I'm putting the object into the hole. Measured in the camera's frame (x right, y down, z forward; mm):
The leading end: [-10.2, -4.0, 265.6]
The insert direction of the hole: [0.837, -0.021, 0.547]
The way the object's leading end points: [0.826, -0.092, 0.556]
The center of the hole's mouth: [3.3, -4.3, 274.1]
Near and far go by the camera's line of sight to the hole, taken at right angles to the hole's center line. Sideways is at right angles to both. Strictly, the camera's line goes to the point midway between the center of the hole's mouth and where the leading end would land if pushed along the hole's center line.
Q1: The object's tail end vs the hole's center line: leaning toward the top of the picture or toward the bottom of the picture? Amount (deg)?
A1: Down, 4 degrees

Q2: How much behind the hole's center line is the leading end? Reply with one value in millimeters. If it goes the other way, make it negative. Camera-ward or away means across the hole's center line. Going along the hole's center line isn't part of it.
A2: 0.3

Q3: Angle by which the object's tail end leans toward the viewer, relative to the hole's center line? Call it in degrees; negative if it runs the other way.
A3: 1

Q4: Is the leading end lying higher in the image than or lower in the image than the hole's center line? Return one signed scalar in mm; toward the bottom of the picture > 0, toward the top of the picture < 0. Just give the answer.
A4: -0.1
